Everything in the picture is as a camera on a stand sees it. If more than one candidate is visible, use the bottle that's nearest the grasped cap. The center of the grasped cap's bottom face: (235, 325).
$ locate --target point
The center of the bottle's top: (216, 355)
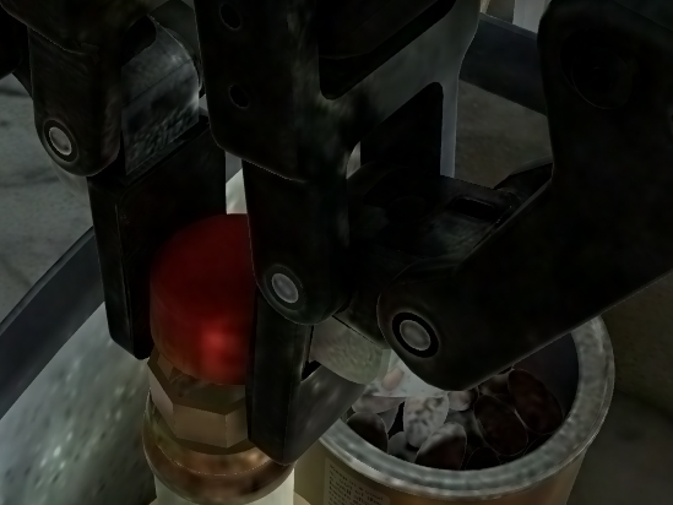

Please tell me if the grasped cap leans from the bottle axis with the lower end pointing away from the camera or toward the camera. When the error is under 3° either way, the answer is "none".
toward

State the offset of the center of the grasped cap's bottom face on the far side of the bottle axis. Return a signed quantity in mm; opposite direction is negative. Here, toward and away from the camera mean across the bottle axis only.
4.1

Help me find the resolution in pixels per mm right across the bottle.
6.6

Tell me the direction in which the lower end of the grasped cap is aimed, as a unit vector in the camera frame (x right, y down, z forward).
[0.03, 0.64, 0.77]

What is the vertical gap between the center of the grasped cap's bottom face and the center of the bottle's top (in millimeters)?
1.9 mm

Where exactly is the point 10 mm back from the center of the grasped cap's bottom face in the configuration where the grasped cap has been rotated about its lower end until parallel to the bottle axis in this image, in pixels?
(234, 285)

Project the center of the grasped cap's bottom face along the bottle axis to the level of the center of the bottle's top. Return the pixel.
(236, 332)

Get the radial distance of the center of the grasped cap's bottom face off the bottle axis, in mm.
5.2 mm
